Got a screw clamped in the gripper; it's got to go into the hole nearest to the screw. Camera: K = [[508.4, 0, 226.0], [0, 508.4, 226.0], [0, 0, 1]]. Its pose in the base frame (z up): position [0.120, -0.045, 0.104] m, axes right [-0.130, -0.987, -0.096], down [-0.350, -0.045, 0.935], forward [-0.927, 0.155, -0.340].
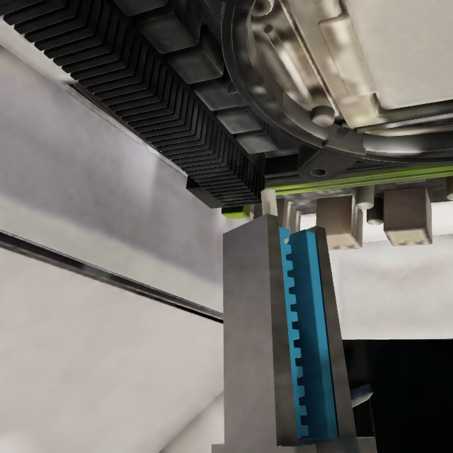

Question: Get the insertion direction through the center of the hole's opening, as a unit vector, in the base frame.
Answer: [0.00, 0.00, -1.00]
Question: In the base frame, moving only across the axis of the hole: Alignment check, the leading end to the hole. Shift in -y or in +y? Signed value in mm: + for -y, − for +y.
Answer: +13.2
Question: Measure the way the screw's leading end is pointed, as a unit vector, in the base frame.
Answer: [0.01, 0.15, -0.99]
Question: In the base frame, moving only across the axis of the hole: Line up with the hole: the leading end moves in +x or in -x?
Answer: -x
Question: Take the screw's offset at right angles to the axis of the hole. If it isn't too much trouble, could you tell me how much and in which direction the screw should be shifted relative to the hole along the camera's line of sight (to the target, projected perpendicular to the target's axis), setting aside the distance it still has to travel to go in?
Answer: 8.5 mm away from the camera
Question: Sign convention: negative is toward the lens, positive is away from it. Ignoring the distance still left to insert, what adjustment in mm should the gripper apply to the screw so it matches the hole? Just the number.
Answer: 8.5
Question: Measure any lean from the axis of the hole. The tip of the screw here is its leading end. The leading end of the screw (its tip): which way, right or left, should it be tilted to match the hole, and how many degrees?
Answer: Right, 9°
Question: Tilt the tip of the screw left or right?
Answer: Right
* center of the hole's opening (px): x=318, y=172
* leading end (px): x=267, y=190
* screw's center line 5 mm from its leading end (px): x=269, y=207
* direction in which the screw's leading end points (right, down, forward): [-0.06, -0.94, 0.35]
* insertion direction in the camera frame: [0.10, -0.94, 0.34]
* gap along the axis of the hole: 10.0 mm
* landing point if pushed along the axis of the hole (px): x=270, y=156
